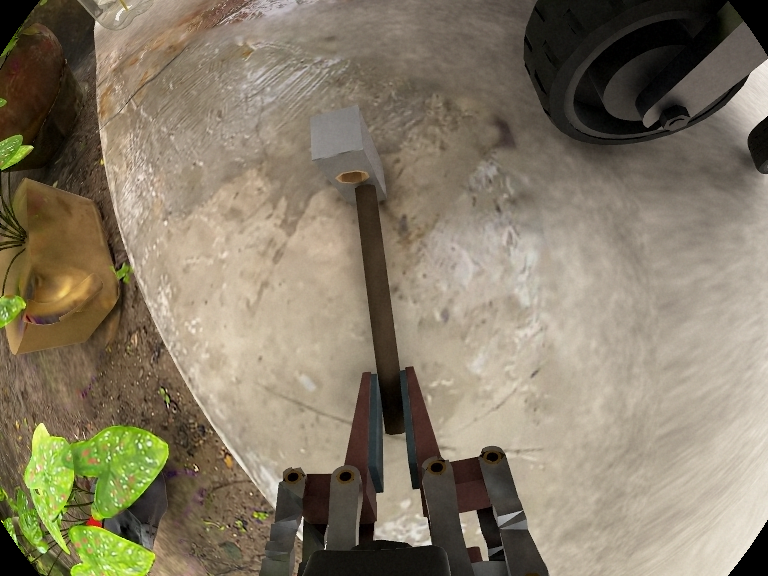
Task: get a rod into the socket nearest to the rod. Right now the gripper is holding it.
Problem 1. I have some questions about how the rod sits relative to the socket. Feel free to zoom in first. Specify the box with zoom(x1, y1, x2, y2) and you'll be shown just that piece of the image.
zoom(300, 140, 400, 240)
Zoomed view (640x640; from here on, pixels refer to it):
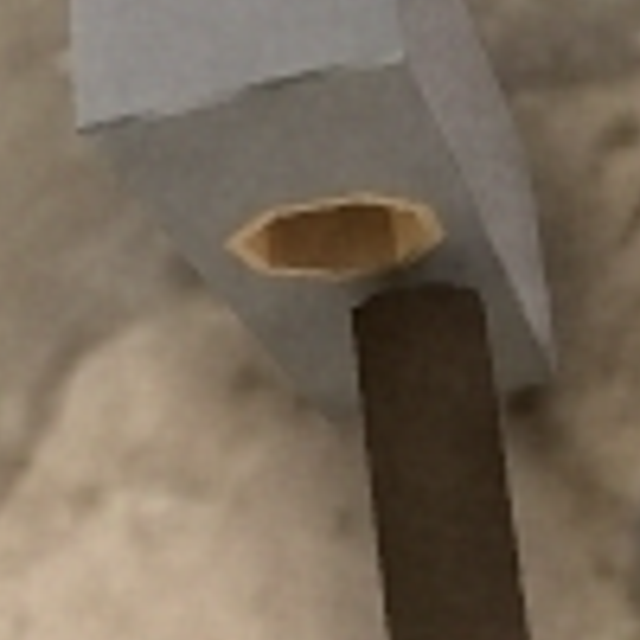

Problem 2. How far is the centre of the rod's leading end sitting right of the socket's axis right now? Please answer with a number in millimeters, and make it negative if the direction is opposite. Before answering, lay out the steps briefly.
Leading end at (418, 307), socket at (336, 239)
Gap along the axis ≈ 3.1 mm
Pushed straight in, it lands at (414, 275)
Its miss has a component of 73.5 px right
Scale that way ≈ 11.78 px/mm
Offset = 73.5 / 11.78 = 6.2 mm
=> 6.2

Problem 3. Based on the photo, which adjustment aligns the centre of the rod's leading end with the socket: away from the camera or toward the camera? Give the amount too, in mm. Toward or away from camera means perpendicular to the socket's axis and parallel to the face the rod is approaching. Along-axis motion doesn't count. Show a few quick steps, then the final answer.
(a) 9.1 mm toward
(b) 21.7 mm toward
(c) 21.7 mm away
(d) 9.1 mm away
Leading end at (418, 307), socket at (336, 239)
Gap along the axis ≈ 3.1 mm
Pushed straight in, it lands at (414, 275)
Its miss has a component of 44.8 px away from the camera
Scale that way ≈ 4.94 px/mm
Offset = 44.8 / 4.94 = 9.1 mm
=> a

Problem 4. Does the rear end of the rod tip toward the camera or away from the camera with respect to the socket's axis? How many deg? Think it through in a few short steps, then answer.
If it were straight, the rod would be seen about 66° from end-on
It's seen about 66° from end-on
Its rear end leans 66 - 66 = 0°
=> 0°
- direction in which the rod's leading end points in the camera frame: [-0.13, -0.99, 0.09]
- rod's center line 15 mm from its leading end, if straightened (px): (437, 467)
